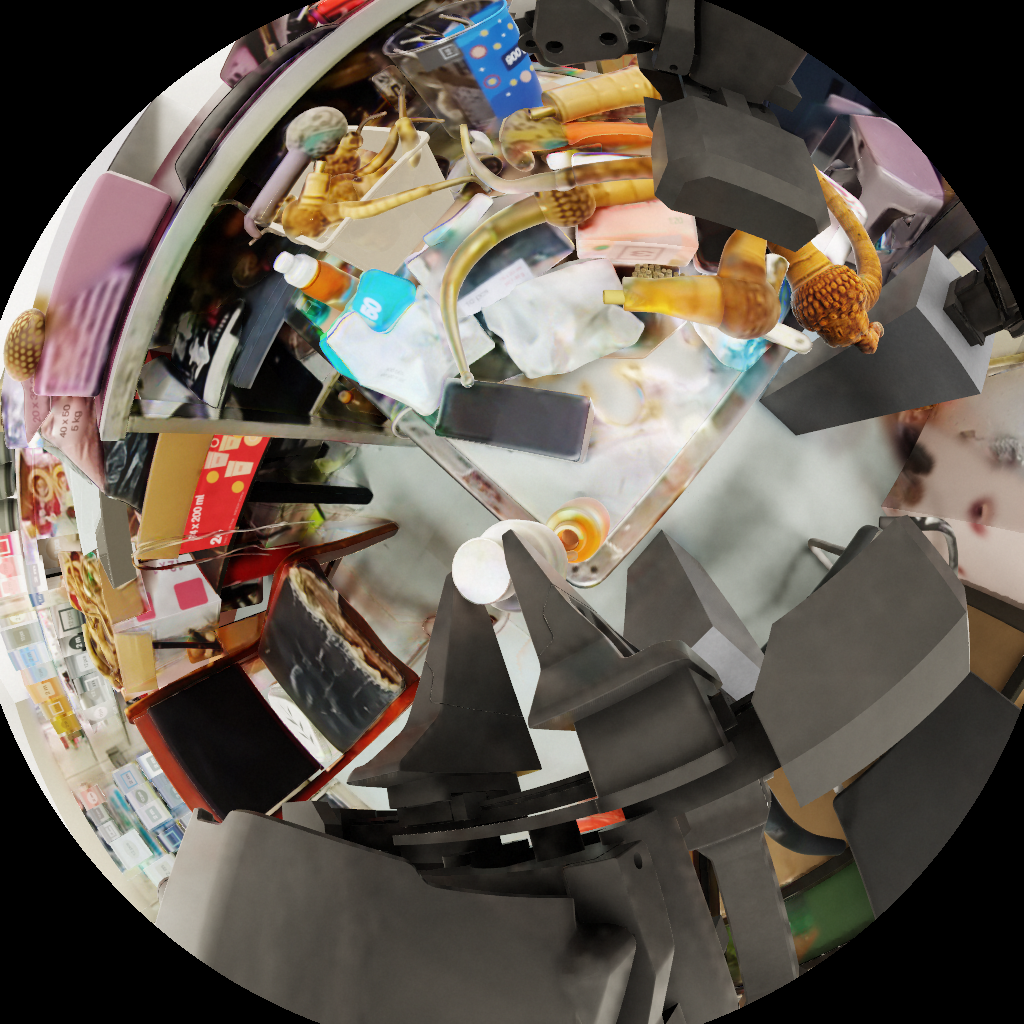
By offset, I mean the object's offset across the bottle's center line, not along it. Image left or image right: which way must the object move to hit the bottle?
Image left
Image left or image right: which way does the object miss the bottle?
Image right
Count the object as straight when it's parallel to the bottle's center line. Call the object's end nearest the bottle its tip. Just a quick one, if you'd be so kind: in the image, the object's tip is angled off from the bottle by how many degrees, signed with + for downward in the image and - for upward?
+9°
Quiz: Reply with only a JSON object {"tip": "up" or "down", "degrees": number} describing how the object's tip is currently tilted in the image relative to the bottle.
{"tip": "down", "degrees": 9}
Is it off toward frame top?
No
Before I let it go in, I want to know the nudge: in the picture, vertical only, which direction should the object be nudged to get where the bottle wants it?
Up
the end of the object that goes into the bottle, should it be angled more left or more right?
left
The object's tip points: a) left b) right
b
